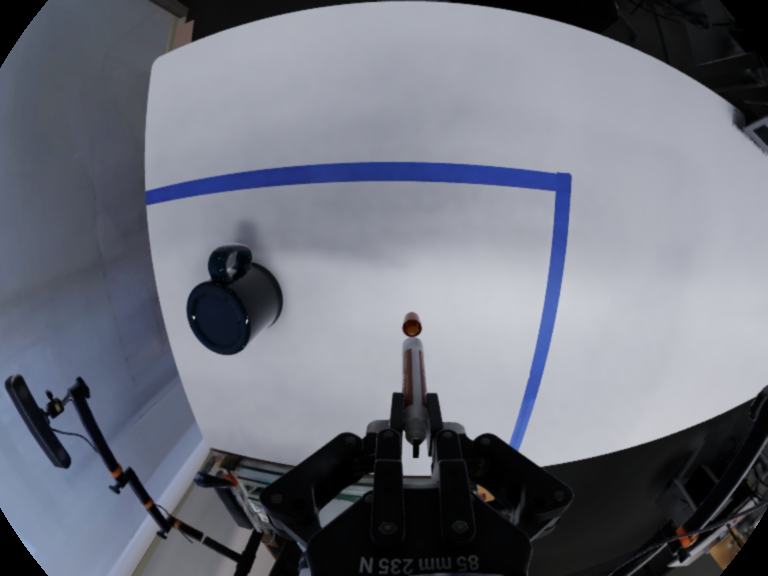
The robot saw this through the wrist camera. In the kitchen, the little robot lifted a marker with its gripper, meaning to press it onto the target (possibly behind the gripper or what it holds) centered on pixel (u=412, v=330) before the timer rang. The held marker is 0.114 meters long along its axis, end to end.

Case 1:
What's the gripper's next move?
Swing the marker's back end 4° closer to the camera, pivoting on its leading end. Shift the marker 3.3 mm closer to the camera. Then guide it straight on.
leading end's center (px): [412, 345]
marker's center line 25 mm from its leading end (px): [413, 362]
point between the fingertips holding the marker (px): [414, 405]
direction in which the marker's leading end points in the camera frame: [0.06, -0.36, 0.93]
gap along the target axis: 23.1 mm
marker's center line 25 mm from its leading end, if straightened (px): [413, 360]
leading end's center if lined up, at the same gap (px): [412, 342]
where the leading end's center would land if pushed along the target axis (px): [412, 334]
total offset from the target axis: 3.3 mm
